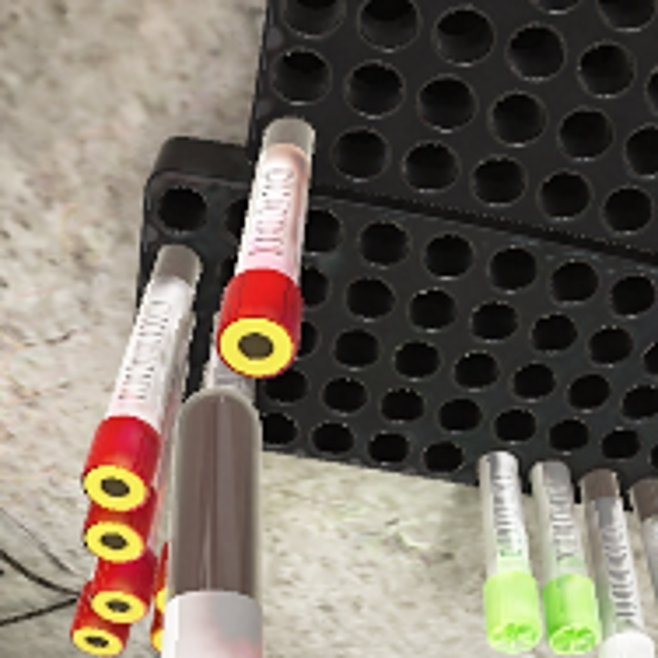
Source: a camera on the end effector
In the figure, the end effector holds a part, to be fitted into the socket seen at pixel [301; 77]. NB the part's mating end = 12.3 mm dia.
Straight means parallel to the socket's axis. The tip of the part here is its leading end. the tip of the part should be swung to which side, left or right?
right
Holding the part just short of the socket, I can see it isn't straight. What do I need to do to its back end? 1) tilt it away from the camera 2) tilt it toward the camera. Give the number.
2
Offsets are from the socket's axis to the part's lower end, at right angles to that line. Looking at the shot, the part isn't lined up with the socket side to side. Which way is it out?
Left
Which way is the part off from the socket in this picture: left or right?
left
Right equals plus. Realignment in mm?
5.0 mm
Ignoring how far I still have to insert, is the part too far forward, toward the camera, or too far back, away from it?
It's too far back.
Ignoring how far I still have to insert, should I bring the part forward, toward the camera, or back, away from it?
I should bring it forward.
